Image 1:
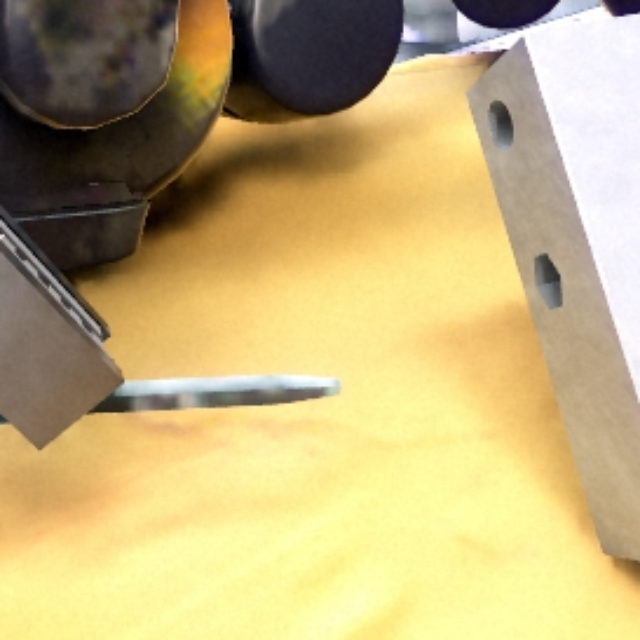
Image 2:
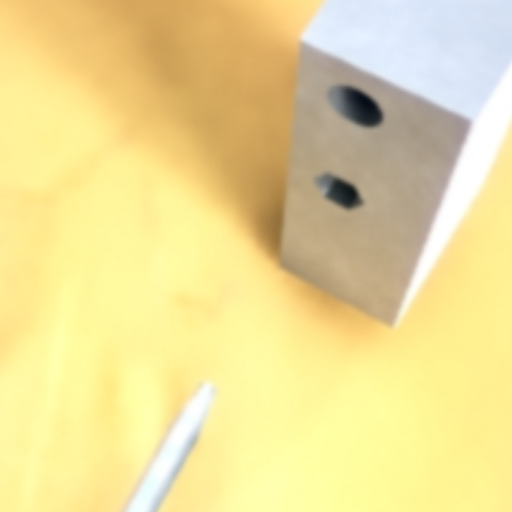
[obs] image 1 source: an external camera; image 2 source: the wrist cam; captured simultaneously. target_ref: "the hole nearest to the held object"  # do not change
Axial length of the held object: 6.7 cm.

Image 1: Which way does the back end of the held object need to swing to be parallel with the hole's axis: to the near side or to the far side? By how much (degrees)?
5° to the far side

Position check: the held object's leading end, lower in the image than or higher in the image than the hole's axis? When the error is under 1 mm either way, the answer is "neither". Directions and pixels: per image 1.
lower

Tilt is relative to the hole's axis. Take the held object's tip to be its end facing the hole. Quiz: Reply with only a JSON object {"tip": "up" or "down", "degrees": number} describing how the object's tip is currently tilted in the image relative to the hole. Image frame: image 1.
{"tip": "down", "degrees": 10}

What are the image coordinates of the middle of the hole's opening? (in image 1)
(547, 281)

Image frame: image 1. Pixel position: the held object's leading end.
(338, 387)

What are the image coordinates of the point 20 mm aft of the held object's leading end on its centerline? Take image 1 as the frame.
(190, 394)

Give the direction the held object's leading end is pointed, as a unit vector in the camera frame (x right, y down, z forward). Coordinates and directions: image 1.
[0.96, 0.01, 0.28]

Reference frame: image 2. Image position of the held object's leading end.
(208, 386)

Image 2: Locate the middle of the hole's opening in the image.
(338, 191)

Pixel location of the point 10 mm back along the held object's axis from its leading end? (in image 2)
(176, 443)

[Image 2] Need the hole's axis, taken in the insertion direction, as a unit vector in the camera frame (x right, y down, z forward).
[0.55, -0.80, 0.22]

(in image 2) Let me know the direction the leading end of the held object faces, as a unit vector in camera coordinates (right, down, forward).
[0.49, -0.77, 0.41]

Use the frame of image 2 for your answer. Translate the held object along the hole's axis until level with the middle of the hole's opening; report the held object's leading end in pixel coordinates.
(323, 207)

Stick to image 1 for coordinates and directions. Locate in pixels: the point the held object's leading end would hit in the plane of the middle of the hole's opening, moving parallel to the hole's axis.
(557, 332)
